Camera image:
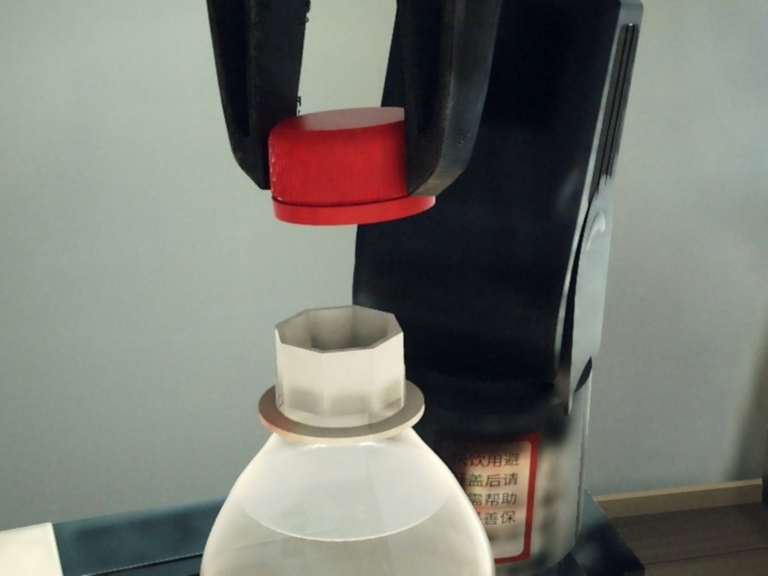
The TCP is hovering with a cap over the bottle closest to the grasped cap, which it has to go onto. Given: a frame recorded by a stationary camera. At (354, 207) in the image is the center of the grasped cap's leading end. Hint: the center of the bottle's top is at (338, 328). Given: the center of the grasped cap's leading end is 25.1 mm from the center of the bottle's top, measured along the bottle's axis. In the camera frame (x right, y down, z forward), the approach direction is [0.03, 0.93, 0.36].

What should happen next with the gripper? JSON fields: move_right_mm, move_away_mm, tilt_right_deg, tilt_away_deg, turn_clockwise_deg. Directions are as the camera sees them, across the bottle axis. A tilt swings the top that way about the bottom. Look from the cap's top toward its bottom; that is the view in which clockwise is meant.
{"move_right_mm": -4.0, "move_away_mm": 0.8, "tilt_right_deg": 3, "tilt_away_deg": -6, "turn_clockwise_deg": 0}
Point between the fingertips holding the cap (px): (346, 185)
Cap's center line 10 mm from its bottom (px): (350, 155)
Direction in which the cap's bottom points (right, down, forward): [0.08, 0.96, 0.26]
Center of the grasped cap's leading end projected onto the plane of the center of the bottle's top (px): (358, 329)
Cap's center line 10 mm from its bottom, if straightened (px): (353, 156)
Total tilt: 7 degrees
